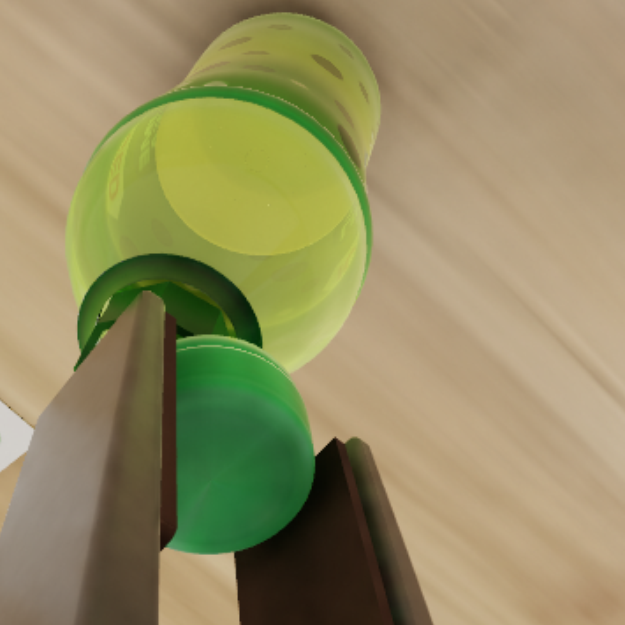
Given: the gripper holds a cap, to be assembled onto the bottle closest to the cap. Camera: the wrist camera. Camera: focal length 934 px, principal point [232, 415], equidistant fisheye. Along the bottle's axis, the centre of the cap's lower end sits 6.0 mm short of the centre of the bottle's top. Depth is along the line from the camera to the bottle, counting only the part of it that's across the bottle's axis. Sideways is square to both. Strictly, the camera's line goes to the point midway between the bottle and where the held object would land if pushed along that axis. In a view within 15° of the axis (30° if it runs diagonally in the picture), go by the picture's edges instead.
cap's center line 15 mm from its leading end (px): [211, 478]
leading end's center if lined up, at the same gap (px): [139, 401]
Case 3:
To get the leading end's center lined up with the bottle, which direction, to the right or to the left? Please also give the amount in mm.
left, 10.6 mm
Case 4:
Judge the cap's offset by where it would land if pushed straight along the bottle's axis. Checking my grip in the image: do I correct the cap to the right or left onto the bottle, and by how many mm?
Left, 10.6 mm
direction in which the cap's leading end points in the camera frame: [-0.06, -0.53, 0.85]
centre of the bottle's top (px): [148, 381]
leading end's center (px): [206, 420]
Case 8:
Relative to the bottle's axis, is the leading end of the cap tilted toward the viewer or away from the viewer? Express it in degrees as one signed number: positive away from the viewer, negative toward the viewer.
5
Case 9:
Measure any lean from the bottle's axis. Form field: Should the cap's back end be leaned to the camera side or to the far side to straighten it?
The back end should be leaned 5° to the far side.
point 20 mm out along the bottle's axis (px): [114, 452]
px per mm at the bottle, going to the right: 6.3
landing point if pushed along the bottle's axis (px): [214, 400]
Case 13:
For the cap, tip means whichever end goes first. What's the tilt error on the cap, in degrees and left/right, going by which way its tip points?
12° left
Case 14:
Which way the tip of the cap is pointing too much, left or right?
It points too much to the left.
